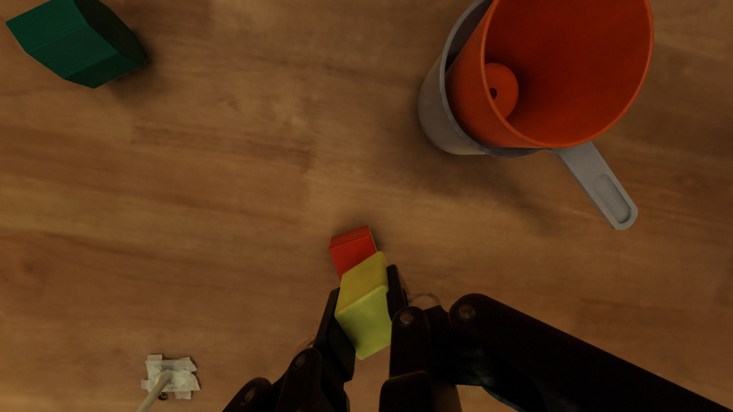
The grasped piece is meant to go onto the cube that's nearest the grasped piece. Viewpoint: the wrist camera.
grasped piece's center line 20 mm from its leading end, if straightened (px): (375, 300)
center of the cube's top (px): (356, 261)
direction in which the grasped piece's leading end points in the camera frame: [0.01, -0.24, 0.97]

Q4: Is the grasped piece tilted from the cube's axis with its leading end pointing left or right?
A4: right
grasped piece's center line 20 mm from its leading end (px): (371, 303)
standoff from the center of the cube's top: 30.8 mm
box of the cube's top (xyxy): [327, 234, 383, 287]
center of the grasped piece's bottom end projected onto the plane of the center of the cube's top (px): (367, 260)

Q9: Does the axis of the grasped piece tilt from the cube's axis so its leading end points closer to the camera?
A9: yes

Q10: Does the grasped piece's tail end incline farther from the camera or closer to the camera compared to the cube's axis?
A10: farther
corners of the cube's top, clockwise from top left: (327, 249), (370, 234), (383, 273), (342, 287)

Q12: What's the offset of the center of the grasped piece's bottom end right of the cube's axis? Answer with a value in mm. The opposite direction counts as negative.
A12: +8.4

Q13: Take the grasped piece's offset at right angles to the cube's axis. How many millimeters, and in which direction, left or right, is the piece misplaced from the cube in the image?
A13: 8.4 mm, right
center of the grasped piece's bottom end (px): (371, 281)
